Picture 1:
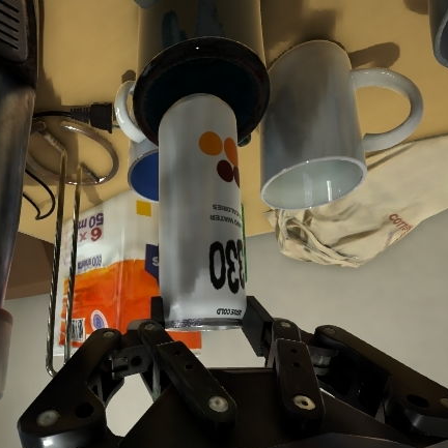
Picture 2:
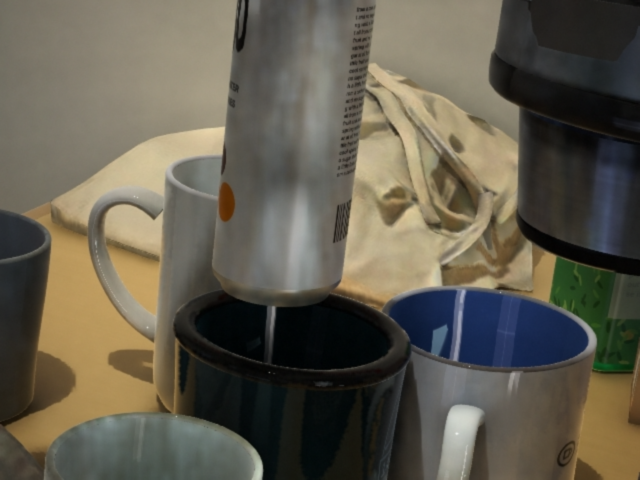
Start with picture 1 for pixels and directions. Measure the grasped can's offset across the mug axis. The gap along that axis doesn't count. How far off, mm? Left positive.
1.9 mm

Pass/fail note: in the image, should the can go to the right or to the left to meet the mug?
To the right

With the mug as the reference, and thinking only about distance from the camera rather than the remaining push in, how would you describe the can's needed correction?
Further from the camera

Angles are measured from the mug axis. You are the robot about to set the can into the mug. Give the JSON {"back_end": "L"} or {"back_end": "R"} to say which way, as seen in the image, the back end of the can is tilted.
{"back_end": "R"}
